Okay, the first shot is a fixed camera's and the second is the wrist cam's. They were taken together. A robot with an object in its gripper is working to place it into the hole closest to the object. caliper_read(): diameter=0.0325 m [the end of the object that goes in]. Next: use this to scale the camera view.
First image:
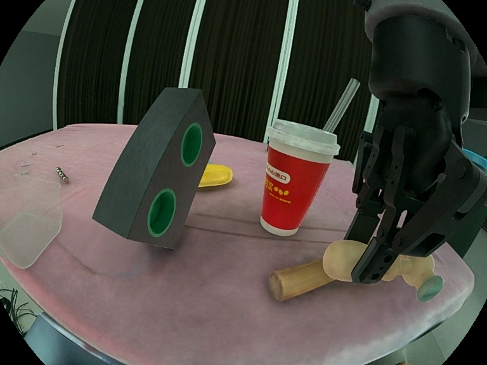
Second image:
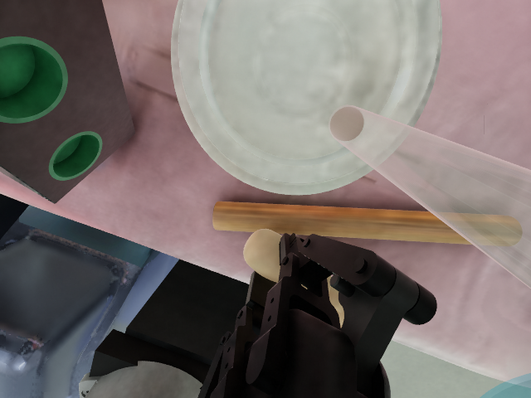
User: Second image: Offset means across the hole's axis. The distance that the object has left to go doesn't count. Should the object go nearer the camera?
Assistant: Yes
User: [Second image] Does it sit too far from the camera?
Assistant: Yes.
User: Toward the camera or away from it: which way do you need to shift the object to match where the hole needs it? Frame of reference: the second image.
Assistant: Toward
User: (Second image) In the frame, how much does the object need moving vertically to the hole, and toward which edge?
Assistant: 14.0 mm, toward the bottom edge
